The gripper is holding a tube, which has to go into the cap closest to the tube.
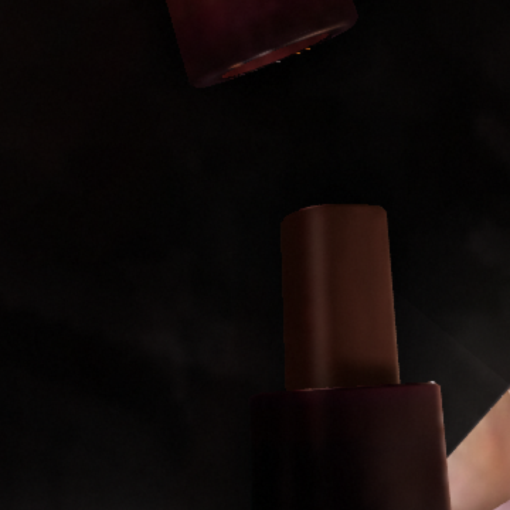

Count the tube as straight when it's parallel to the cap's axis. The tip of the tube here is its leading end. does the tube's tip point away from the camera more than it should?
yes
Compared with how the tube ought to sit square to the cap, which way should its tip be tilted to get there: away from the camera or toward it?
Toward it
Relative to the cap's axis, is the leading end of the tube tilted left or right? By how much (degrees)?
Right, 15°
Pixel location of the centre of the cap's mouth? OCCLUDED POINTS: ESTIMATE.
(274, 56)
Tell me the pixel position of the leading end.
(332, 213)
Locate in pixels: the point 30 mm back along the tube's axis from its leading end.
(348, 485)
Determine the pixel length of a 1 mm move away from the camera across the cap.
0.8
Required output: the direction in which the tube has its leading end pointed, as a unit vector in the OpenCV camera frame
[-0.06, -1.00, -0.04]
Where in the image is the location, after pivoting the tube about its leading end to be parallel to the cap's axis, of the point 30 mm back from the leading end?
(413, 455)
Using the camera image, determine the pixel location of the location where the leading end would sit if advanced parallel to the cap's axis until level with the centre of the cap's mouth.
(278, 51)
